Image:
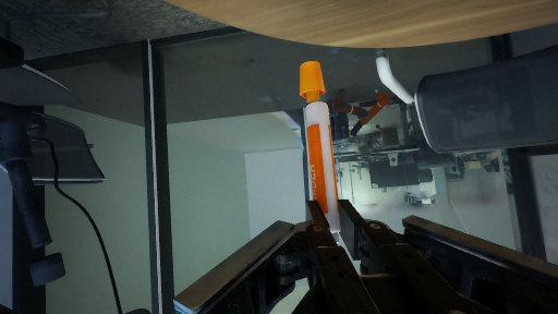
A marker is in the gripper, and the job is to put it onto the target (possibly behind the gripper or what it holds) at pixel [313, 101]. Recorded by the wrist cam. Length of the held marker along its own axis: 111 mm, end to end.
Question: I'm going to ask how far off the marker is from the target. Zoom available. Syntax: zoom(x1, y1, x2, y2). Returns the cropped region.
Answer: zoom(260, 60, 370, 170)
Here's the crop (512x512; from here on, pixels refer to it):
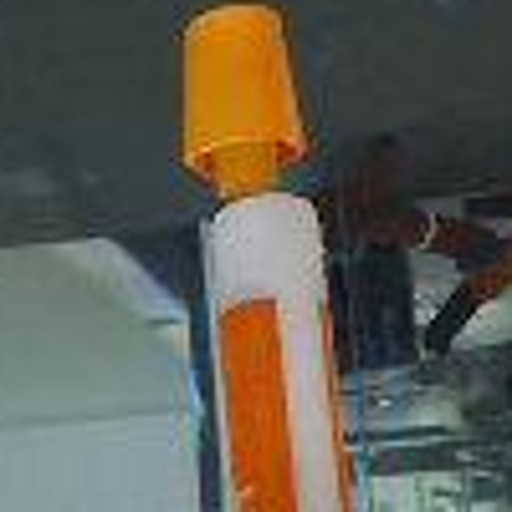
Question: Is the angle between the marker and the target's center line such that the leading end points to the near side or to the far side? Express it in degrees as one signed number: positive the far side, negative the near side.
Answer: +12.0
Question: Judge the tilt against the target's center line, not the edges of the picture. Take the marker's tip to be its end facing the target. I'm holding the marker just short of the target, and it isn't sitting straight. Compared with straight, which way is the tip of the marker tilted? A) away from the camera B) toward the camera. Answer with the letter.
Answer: A
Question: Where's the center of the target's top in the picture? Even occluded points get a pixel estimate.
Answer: (247, 191)
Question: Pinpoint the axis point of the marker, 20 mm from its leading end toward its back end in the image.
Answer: (274, 331)
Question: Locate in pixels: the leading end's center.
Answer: (263, 219)
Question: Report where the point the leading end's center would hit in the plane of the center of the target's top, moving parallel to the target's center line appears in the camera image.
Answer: (260, 189)
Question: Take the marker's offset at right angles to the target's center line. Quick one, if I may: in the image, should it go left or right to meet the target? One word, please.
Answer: left
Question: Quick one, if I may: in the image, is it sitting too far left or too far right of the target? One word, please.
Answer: right
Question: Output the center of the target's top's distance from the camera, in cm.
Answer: 19.3 cm
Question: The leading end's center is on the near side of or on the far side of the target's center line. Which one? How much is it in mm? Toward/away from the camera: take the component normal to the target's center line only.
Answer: Unclear from this view: probably between 9.0 mm to the near side and 3.0 mm to the far side. A closer look or another angle would help.
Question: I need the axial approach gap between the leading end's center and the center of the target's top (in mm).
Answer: 5.0
